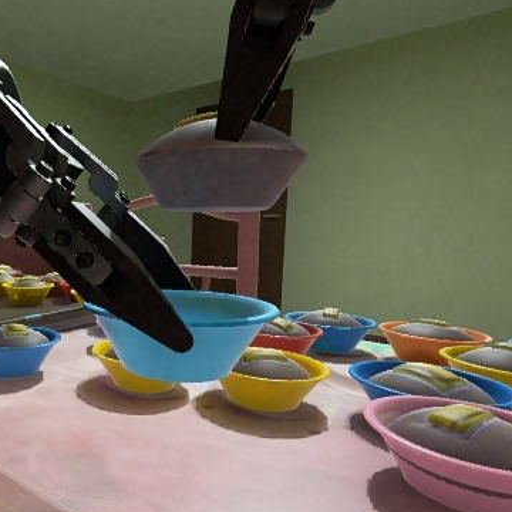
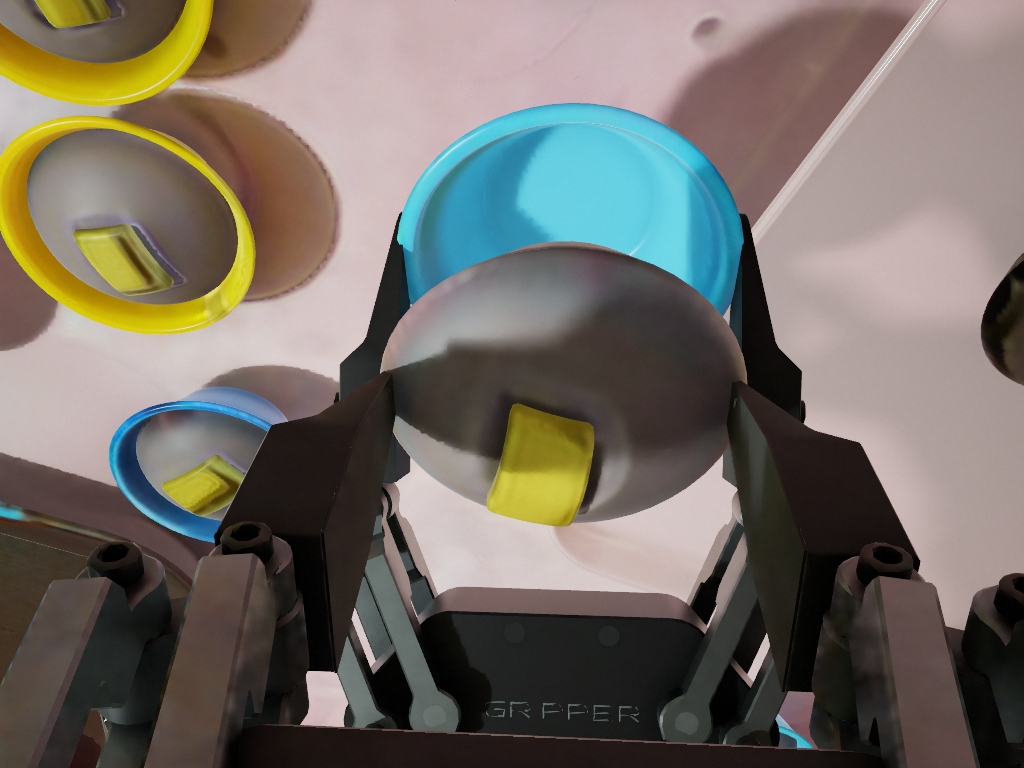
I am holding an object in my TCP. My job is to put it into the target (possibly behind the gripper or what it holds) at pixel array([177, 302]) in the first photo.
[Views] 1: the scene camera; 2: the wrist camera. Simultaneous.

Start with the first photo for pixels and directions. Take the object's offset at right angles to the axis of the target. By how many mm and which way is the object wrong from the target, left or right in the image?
13.2 mm right
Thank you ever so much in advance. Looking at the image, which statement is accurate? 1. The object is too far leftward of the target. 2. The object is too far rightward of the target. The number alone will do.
2
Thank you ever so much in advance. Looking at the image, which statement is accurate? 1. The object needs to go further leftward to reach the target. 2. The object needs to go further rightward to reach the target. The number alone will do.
1
